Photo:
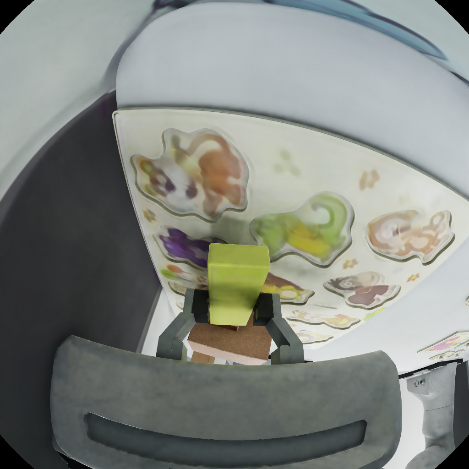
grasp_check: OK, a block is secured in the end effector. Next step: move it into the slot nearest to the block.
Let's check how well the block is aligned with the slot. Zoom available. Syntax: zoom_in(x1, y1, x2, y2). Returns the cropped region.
zoom_in(150, 260, 260, 370)
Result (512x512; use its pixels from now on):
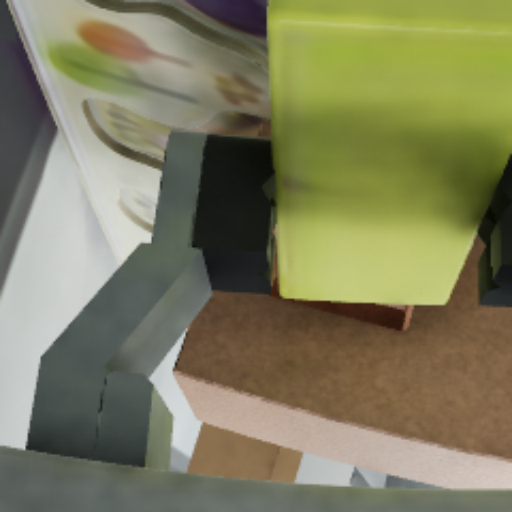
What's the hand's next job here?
Turn the block 13° clockwise, as seen from its tail end. Shift the block 4.4 mm to the left and 1.7 mm further from the camera. Then slide it straight in.
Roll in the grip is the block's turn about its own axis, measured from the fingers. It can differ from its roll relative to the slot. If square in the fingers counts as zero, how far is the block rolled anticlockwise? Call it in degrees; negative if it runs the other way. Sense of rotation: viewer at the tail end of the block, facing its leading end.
1
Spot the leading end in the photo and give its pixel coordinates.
[364, 269]
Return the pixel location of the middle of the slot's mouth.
[338, 279]
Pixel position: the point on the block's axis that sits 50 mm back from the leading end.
[386, 145]
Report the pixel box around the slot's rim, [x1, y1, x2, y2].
[251, 226, 423, 332]
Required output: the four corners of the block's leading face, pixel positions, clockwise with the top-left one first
[283, 231], [446, 239], [447, 307], [278, 299]
